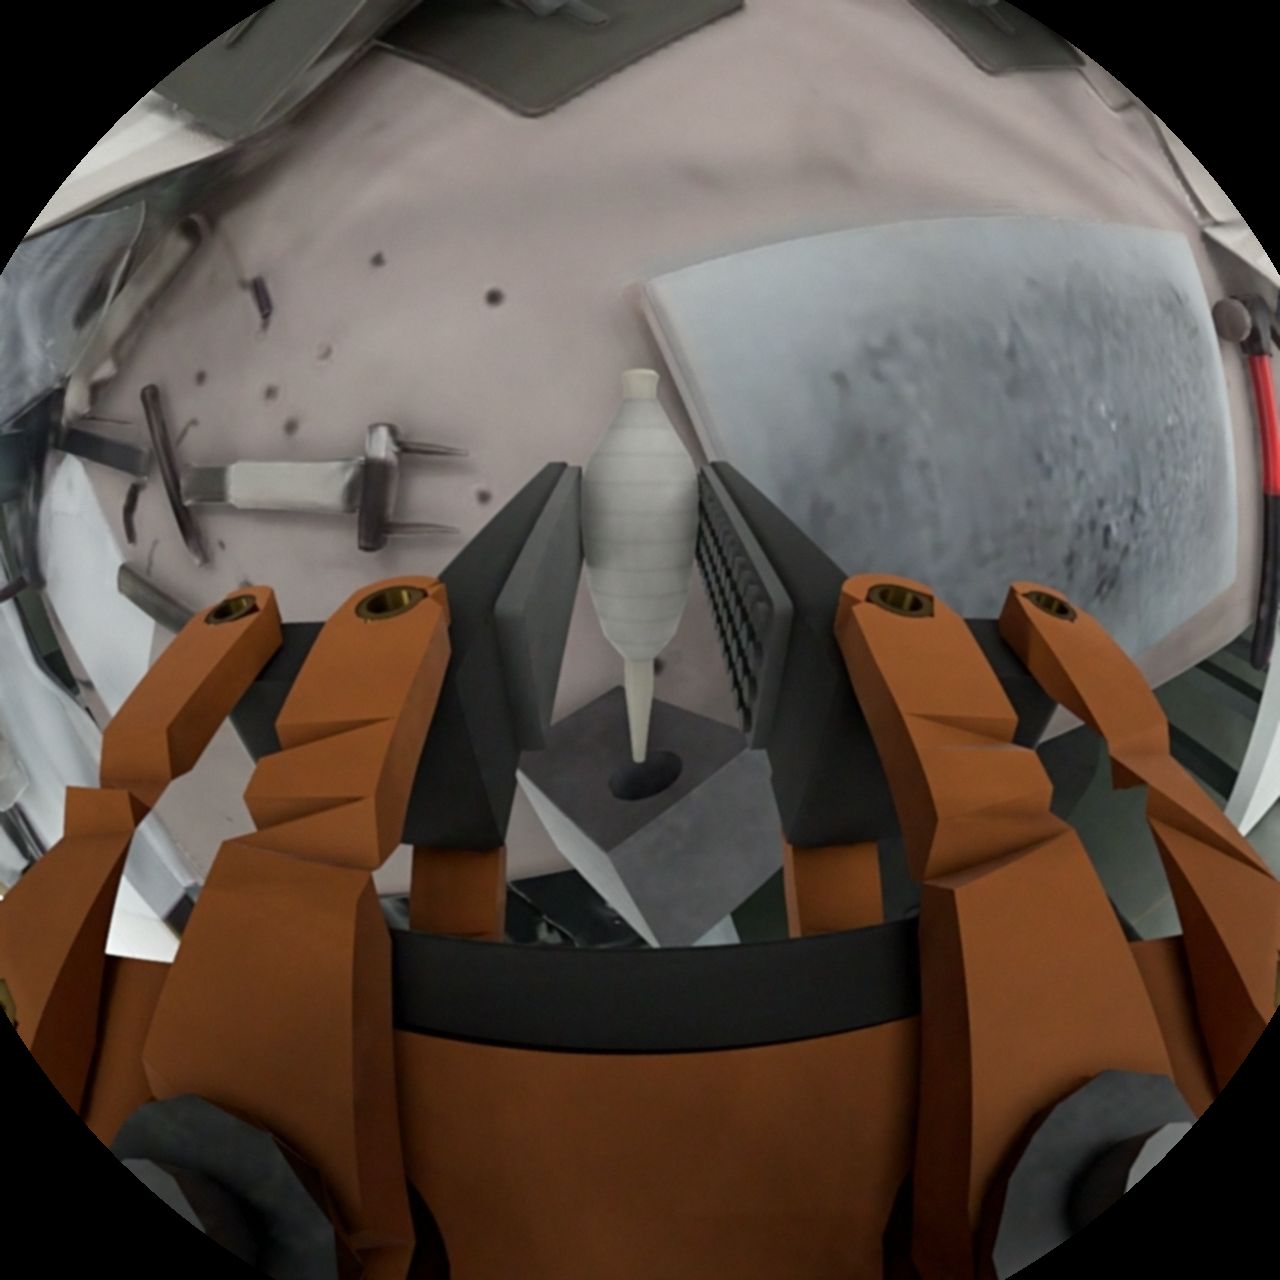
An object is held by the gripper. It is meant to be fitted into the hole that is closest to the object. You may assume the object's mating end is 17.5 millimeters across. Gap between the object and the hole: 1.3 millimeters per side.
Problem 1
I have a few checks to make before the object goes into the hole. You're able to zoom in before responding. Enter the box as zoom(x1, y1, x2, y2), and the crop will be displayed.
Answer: zoom(380, 490, 800, 910)
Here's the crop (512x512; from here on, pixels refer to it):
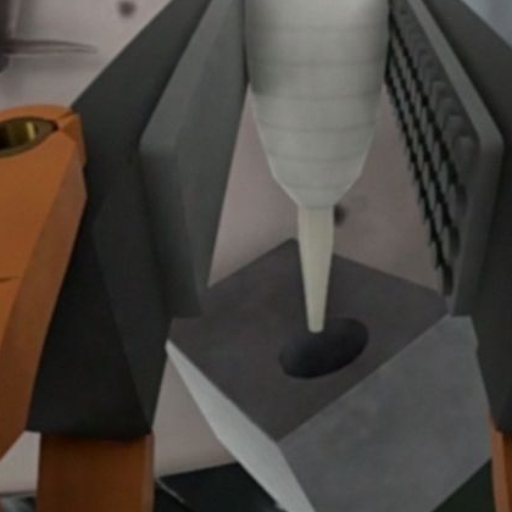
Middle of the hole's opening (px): (323, 346)
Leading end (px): (315, 328)
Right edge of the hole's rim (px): (367, 327)
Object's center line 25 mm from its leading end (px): (316, 217)
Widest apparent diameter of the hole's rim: 96 px
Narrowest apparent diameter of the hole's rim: 52 px
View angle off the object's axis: 56°
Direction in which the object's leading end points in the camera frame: [0.00, 0.93, 0.36]
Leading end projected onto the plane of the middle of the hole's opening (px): (322, 344)

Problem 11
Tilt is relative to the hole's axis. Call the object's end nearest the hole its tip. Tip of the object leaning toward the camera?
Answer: No

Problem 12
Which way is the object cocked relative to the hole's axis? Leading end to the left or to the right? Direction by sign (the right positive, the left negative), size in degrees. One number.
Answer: -19

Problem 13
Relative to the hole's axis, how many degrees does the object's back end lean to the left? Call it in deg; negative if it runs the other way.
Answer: -19
